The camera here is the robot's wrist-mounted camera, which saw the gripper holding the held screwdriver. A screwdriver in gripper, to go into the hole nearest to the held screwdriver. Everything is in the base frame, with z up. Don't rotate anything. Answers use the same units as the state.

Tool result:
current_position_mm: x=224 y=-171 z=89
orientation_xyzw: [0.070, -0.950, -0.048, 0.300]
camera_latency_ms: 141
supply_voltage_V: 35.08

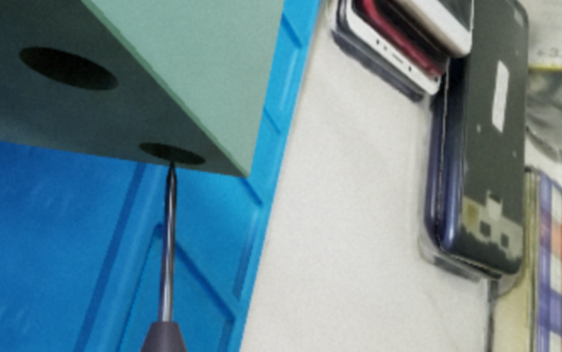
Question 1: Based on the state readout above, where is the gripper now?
x=224 y=-171 z=89

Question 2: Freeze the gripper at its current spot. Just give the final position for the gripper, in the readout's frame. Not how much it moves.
x=224 y=-171 z=89
